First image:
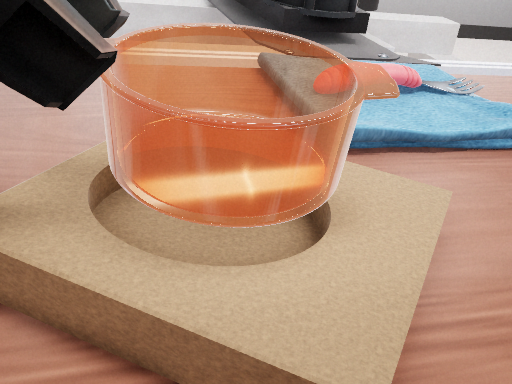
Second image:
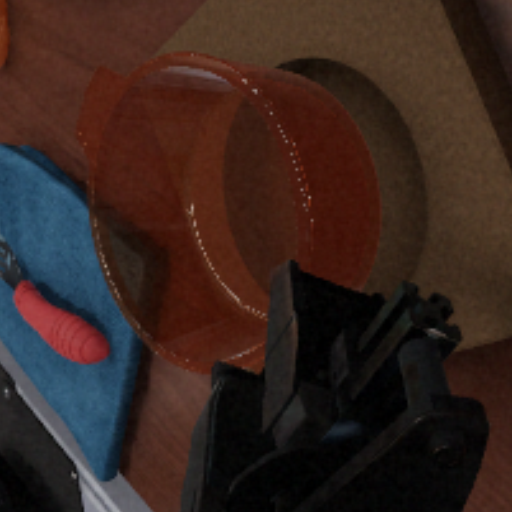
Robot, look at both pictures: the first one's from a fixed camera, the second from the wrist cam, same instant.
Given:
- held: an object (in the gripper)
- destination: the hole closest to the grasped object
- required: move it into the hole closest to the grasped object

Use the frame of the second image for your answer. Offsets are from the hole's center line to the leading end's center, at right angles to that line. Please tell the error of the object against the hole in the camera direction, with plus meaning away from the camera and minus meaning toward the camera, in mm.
+5.2 mm
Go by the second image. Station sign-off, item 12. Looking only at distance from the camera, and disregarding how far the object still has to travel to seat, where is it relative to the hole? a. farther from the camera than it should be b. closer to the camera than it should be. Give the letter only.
a
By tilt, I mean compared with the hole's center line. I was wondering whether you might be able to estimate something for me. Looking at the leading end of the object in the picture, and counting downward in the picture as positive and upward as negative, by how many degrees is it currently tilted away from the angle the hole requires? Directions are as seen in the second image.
+1.8°
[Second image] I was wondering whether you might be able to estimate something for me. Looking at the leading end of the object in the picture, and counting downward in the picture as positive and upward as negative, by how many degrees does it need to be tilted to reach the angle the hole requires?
-1.8°
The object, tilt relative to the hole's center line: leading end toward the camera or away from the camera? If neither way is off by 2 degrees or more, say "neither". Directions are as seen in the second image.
away
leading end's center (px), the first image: [225, 164]
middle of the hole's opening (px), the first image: [212, 195]
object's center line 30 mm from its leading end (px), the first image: [232, 86]
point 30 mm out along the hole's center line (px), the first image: [220, 118]
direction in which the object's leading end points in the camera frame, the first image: [-0.11, 0.84, 0.53]
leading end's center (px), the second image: [275, 204]
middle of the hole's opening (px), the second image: [312, 198]
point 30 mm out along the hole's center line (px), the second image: [242, 212]
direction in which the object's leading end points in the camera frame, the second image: [0.60, -0.14, 0.78]
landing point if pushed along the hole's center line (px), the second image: [300, 199]
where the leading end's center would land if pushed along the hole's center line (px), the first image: [222, 192]
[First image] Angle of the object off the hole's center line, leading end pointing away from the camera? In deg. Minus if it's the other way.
4.7
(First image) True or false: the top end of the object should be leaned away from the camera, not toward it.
True
